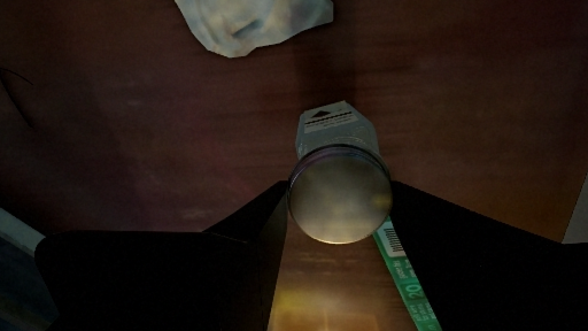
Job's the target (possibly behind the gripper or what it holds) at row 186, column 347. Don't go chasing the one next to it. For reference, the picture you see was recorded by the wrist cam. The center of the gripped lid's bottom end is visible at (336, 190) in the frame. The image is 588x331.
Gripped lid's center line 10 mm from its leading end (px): (339, 202)
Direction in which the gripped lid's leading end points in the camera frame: [0.08, -0.35, 0.93]
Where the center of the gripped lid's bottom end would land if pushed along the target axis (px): (336, 188)
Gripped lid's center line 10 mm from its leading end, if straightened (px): (339, 202)
